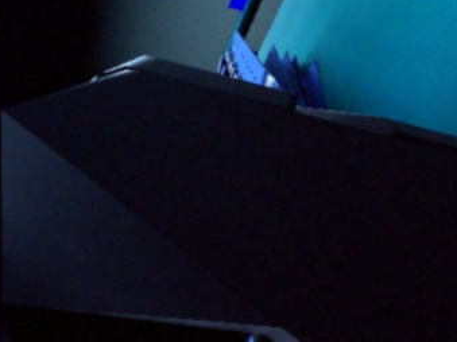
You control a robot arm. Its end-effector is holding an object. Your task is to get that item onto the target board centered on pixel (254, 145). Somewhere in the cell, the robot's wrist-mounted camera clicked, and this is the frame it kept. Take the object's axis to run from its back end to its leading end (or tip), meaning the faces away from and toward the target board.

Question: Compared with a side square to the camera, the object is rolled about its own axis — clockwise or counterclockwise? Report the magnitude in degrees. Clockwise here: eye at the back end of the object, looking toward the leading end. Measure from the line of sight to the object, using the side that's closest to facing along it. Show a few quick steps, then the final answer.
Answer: Across its leading end, its midline runs from (218, 187) to (251, 48)
Square to the camera, that would run from (221, 200) to (245, 49)
So it's rolled about 23° clockwise
Answer: 23 degrees clockwise
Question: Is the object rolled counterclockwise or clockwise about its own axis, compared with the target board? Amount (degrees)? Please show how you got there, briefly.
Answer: Across its leading end, its midline runs from (218, 187) to (251, 48)
Matched to the target board, that would run from (218, 183) to (252, 50)
So it's rolled about 5° counterclockwise
Answer: 5 degrees counterclockwise
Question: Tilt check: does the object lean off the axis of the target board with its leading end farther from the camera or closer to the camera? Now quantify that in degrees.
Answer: 1 degree farther
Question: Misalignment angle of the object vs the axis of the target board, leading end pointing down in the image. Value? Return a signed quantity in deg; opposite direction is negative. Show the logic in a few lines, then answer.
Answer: Leading end at (233, 122)
10 mm back along its center line: (219, 120)
If it were straight, that would be at (219, 117)
The difference has a component of 2.7 px down in the image
At about 1.51 px/mm, that's 2.7 / 1.51 = 1.8 mm
Its back end leans asin(1.8 / 10) = 10° that way, so its leading end points up in the image
Answer: -10
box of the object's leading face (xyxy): [214, 30, 289, 322]
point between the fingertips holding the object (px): (280, 123)
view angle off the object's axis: 81 degrees
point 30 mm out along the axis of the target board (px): (211, 131)
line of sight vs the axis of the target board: 77 degrees
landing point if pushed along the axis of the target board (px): (257, 130)
